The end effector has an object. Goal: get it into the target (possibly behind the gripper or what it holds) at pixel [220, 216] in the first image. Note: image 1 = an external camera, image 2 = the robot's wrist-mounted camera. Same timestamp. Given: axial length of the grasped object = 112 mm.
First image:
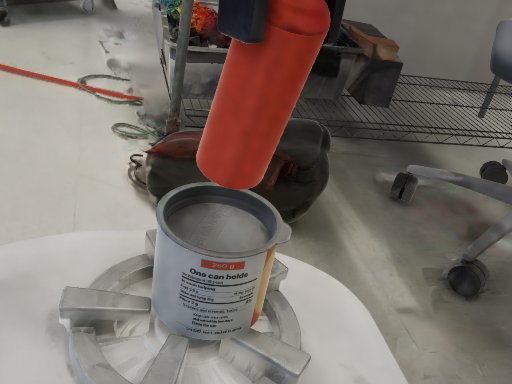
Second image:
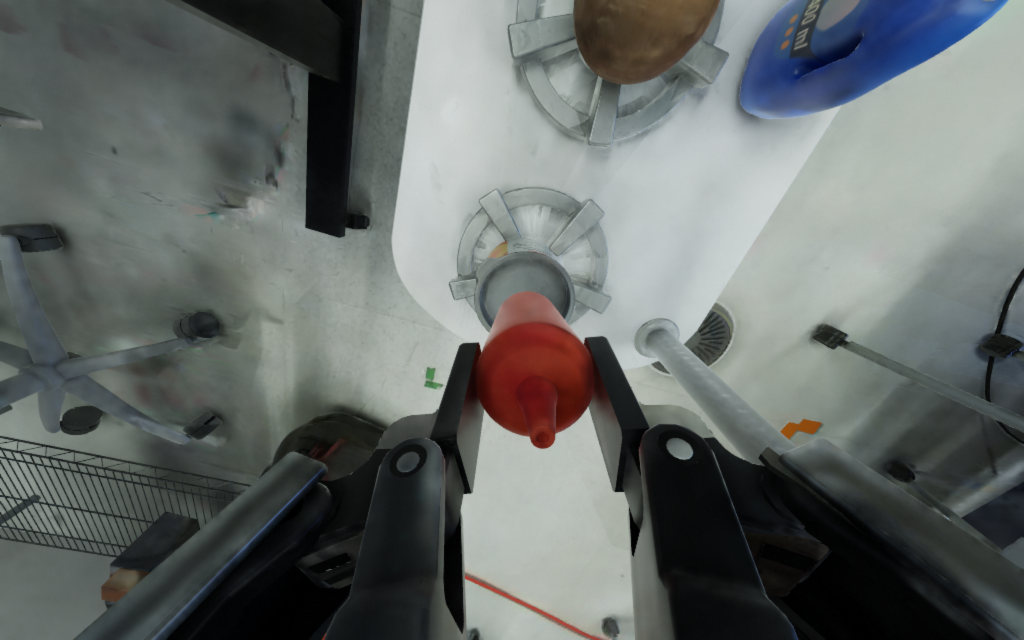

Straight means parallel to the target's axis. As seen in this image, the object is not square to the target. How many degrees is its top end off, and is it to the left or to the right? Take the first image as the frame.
8 degrees, to the right
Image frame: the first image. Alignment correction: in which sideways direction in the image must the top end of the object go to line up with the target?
Left
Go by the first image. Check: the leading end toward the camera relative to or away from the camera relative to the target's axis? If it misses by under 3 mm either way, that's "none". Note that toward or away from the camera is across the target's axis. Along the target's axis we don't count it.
none
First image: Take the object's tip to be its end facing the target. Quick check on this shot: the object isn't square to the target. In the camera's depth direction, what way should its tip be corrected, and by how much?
Toward the camera, 11°
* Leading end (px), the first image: (229, 166)
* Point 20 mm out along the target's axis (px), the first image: (226, 183)
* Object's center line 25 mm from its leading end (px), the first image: (244, 126)
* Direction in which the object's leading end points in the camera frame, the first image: [-0.30, 0.70, 0.65]
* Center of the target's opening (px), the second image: (524, 301)
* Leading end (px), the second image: (527, 321)
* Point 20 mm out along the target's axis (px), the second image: (525, 314)
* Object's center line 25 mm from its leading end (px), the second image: (528, 331)
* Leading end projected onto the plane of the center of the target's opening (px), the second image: (525, 301)
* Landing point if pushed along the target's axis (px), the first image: (220, 216)
